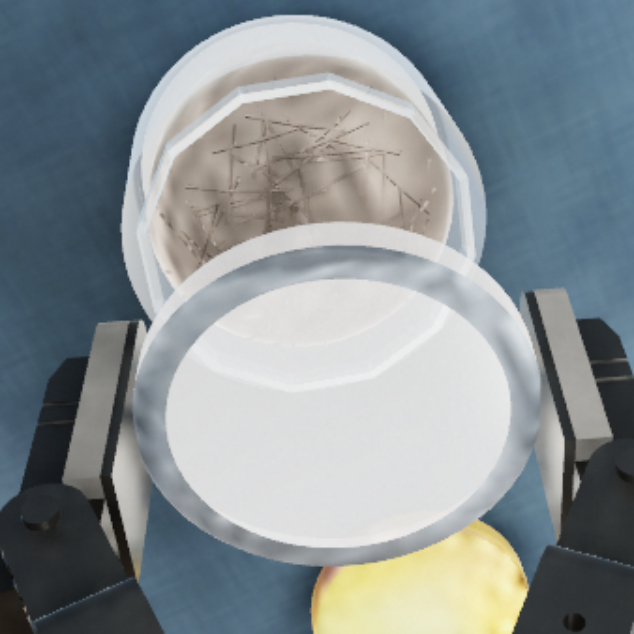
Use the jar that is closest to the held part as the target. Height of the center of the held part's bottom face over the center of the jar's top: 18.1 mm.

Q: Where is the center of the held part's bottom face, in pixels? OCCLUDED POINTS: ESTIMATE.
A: [338, 393]
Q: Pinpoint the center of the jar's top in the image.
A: [310, 244]
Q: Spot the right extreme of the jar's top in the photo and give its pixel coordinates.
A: [476, 207]
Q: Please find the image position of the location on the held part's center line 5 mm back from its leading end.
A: [339, 414]
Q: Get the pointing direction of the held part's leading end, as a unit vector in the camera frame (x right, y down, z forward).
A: [-0.07, -0.52, 0.85]
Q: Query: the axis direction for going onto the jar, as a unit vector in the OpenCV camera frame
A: [-0.15, -0.41, 0.90]
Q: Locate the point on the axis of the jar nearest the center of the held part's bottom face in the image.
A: [321, 294]
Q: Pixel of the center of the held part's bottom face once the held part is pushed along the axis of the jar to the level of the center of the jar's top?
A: [326, 338]
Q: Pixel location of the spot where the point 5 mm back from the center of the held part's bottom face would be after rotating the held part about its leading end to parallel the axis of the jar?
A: [342, 410]
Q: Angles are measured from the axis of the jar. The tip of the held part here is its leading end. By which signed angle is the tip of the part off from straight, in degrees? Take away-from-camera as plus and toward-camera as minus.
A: -7°
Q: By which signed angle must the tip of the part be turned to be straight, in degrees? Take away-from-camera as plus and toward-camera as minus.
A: +7°
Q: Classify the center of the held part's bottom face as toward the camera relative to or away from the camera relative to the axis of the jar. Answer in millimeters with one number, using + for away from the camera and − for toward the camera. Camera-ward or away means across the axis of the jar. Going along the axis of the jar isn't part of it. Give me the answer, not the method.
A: +17.4
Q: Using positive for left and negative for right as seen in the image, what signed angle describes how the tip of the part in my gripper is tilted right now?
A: -6°
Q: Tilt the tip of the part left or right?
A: Left
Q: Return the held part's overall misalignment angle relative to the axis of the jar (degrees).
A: 9°
